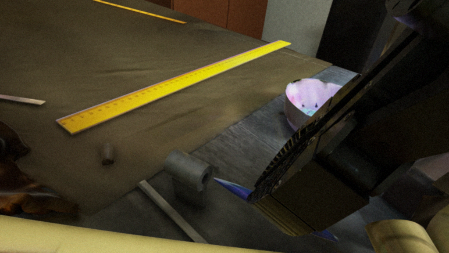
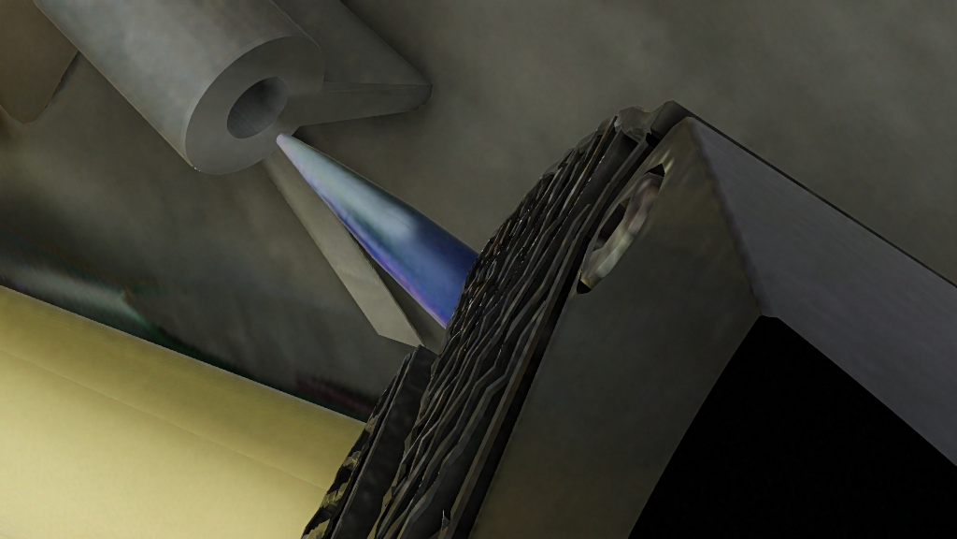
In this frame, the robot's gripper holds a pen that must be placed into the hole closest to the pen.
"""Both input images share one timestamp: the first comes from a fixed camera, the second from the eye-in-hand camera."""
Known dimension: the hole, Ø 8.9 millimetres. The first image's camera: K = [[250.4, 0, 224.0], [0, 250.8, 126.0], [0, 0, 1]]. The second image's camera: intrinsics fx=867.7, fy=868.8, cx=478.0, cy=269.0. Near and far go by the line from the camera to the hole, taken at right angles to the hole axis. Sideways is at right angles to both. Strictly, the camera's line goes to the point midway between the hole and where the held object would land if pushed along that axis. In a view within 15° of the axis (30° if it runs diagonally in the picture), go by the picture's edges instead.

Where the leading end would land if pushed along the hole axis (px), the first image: [206, 174]
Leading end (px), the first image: [213, 178]
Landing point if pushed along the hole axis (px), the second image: [243, 100]
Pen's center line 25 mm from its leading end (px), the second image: [448, 279]
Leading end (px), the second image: [279, 136]
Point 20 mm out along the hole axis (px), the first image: [229, 191]
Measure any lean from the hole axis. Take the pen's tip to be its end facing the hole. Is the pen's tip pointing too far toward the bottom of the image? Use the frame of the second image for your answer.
Yes
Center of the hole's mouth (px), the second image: [258, 108]
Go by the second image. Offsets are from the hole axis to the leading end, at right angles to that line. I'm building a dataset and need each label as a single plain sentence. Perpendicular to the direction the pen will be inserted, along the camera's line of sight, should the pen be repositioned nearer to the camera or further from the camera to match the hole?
It should be repositioned further from the camera.
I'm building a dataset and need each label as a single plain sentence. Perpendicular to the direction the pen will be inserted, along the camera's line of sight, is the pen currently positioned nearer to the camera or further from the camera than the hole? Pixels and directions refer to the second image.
It is positioned nearer to the camera.
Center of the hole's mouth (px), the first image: [205, 178]
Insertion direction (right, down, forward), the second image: [-0.70, -0.67, 0.24]
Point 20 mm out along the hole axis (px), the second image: [375, 222]
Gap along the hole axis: 6.3 mm
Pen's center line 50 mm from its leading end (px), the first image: [281, 212]
